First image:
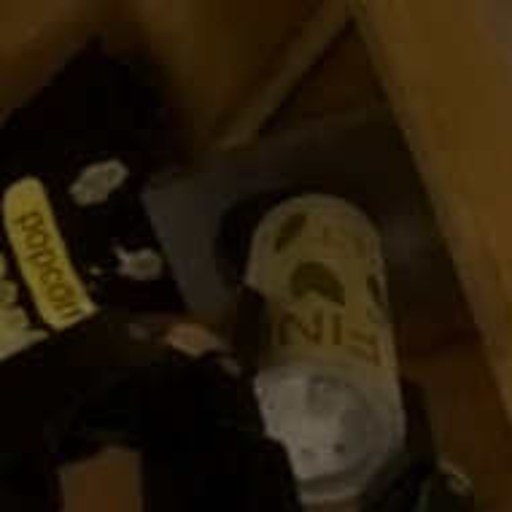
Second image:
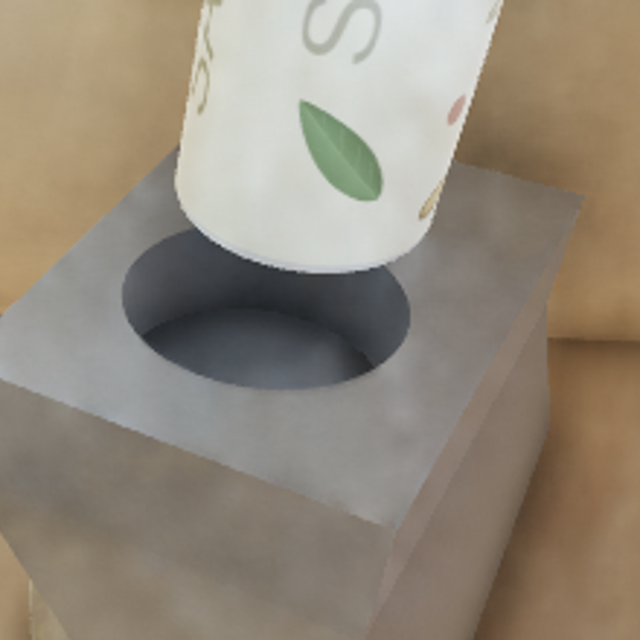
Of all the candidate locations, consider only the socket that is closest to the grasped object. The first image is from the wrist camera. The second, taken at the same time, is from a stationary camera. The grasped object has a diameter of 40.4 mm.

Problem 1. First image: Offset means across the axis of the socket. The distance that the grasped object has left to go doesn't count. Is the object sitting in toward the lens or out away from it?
in
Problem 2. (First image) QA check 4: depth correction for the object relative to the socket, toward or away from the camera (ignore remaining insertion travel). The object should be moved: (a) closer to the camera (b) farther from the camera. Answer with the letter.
b
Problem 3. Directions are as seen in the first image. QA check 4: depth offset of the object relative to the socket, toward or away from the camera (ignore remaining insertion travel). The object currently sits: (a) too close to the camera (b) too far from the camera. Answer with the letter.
a
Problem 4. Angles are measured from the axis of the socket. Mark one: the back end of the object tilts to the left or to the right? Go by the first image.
right
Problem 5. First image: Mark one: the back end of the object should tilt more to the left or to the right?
left
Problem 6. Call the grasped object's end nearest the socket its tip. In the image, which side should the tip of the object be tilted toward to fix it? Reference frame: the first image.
Right
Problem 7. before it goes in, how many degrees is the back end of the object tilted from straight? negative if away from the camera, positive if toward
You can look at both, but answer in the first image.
-2°
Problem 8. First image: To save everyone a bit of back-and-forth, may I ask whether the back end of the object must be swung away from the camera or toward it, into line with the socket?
Toward
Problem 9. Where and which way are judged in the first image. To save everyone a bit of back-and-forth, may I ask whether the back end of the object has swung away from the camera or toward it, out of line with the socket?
Away
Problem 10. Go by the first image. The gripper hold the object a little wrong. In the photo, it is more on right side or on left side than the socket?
Right side
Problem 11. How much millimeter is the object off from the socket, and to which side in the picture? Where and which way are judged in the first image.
11.6 mm to the right
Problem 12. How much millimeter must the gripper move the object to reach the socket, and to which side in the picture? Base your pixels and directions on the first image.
11.6 mm to the left
